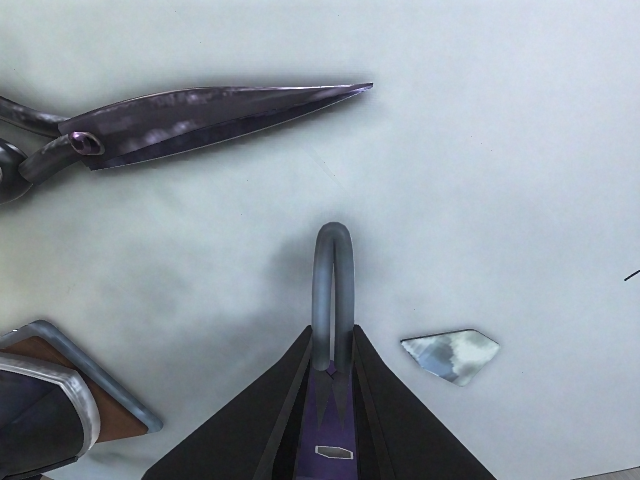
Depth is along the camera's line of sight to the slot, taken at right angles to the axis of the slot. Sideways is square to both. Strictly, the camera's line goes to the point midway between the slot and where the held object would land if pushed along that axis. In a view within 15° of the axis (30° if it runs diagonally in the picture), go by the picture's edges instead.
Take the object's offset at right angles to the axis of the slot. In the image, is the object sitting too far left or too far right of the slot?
Left
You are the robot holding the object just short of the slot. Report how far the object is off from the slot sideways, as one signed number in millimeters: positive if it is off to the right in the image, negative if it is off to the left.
-6.0 mm
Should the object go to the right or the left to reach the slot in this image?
The right
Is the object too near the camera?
No
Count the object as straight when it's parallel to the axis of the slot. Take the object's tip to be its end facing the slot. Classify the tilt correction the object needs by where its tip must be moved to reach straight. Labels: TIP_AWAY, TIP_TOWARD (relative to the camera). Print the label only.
TIP_AWAY
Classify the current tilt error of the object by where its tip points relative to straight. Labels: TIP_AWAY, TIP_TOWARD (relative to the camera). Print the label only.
TIP_TOWARD
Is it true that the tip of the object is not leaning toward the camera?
No
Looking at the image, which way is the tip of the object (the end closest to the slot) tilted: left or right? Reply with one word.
right
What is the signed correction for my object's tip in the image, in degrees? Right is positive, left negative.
-19°
